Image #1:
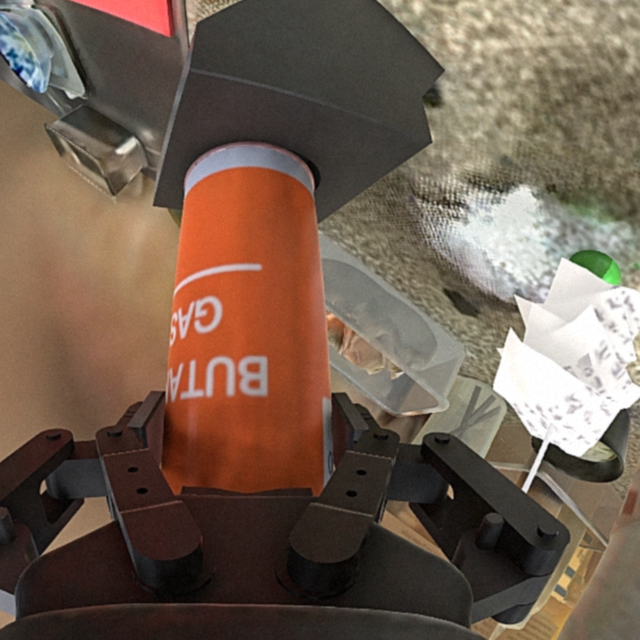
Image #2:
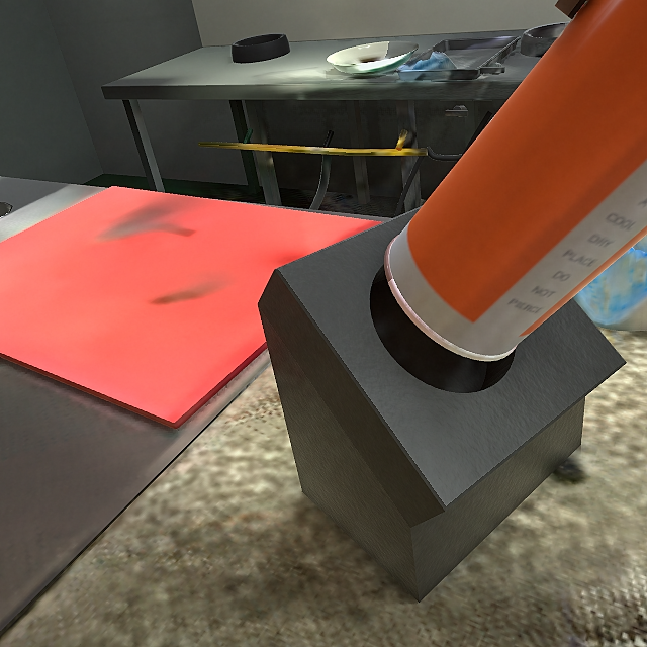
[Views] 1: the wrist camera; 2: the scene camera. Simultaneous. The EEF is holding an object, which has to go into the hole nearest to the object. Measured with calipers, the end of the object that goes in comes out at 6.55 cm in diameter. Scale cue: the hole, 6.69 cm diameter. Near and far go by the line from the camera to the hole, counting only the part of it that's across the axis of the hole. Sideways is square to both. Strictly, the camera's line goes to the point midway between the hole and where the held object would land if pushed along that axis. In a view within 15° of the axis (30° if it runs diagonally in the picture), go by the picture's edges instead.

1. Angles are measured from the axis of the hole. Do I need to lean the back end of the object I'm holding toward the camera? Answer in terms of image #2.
Yes.
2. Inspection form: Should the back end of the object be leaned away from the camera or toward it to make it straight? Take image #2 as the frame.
The back end should be leaned 13.7° toward the camera.
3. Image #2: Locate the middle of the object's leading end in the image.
[451, 294]
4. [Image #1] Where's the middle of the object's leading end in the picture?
[249, 188]
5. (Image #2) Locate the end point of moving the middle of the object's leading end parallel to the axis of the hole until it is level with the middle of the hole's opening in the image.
[442, 304]
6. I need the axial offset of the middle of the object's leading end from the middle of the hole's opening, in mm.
7.6
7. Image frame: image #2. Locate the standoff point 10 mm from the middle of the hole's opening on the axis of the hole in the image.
[457, 305]
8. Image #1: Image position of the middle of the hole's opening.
[257, 180]
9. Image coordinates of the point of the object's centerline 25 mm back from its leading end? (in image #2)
[490, 254]
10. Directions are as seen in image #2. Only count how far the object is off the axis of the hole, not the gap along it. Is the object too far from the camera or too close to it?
Too far from the camera, by 4.5 mm.
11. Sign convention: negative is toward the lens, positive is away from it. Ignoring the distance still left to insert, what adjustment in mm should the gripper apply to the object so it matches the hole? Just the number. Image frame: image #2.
-4.5
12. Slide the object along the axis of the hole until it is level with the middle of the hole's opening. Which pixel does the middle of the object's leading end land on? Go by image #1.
[249, 175]
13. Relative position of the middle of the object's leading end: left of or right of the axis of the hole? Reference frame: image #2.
Left
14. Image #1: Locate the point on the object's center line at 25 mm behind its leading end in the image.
[249, 227]
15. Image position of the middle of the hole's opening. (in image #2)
[444, 317]
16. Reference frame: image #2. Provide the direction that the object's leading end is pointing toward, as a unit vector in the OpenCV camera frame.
[-0.47, 0.59, 0.66]
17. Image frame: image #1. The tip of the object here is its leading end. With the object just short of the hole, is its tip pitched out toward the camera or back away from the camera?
Back away from the camera
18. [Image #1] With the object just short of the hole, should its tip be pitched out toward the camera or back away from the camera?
Out toward the camera
